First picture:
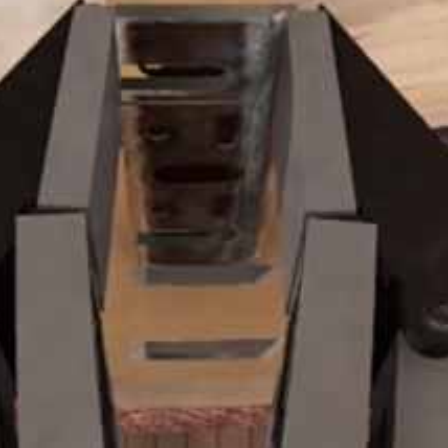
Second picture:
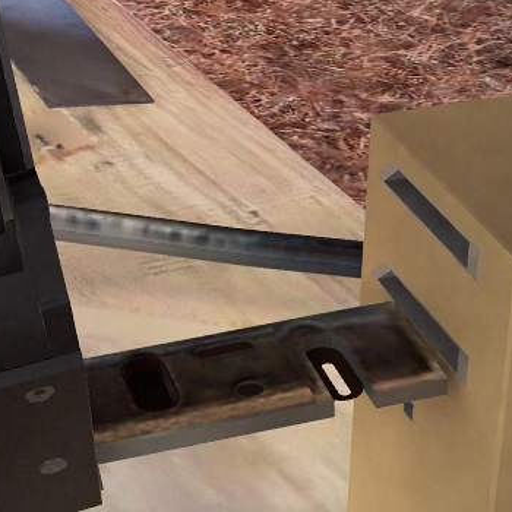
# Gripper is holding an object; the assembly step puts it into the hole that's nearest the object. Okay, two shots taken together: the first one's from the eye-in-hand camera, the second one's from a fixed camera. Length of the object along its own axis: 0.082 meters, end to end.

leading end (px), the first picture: [200, 261]
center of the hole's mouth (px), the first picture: [210, 275]
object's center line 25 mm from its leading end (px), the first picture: [202, 205]
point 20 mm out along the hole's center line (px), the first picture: [207, 239]
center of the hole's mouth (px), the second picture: [416, 312]
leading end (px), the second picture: [412, 338]
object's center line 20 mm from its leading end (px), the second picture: [285, 363]
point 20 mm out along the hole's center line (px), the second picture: [291, 334]
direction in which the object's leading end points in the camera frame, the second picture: [0.97, -0.17, 0.18]
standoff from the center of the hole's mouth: 1.3 mm
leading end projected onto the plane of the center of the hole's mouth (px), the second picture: [420, 336]
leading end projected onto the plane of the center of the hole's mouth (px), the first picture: [200, 263]
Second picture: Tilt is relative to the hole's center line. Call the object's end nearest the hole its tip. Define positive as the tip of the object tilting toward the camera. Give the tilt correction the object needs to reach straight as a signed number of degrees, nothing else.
-5
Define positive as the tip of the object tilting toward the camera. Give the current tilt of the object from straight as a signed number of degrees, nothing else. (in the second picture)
5
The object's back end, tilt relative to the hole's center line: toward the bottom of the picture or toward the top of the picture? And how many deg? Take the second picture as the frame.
1° down
